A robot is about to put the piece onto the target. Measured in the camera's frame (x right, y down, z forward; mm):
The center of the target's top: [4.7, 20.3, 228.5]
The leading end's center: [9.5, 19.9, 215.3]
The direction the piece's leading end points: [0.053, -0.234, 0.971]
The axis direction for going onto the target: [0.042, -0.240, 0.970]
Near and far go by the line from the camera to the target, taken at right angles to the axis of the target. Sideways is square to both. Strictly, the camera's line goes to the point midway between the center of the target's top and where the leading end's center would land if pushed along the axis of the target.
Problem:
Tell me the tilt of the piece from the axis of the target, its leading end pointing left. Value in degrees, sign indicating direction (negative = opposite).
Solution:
-1
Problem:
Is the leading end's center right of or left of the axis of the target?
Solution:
Right
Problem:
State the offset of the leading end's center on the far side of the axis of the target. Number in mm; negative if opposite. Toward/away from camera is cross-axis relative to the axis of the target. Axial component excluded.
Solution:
-3.8
